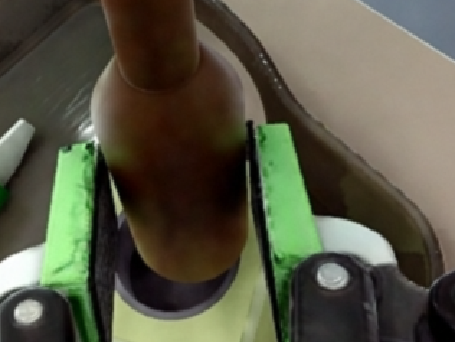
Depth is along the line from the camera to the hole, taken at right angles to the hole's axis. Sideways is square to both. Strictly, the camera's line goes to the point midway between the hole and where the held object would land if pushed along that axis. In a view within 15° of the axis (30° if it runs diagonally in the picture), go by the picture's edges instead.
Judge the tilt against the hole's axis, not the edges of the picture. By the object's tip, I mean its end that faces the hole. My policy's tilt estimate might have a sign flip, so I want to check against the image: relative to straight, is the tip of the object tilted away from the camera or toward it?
The tip is tilted toward the camera.
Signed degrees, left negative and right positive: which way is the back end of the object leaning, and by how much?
+6°
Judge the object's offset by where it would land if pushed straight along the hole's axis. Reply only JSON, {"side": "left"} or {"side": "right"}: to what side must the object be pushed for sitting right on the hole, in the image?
{"side": "left"}
